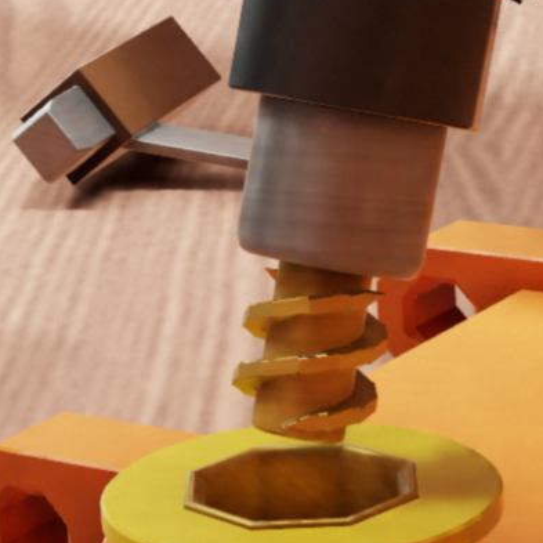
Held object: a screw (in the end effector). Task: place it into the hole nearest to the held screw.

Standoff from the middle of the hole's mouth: 4.2 mm
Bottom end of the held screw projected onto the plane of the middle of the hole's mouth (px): [299, 481]
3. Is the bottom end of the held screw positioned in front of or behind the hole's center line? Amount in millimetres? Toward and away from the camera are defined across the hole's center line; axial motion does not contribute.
Behind, 0.1 mm
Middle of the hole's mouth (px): [301, 481]
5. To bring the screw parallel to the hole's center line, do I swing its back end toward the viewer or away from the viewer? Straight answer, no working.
Toward
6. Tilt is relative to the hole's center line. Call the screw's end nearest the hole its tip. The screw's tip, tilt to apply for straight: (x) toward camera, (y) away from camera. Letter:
y
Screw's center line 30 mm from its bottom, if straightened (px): [275, 87]
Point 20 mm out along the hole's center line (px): [287, 253]
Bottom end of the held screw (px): [296, 434]
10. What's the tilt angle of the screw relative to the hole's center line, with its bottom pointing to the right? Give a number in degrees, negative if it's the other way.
-14
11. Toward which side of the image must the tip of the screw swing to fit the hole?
Right
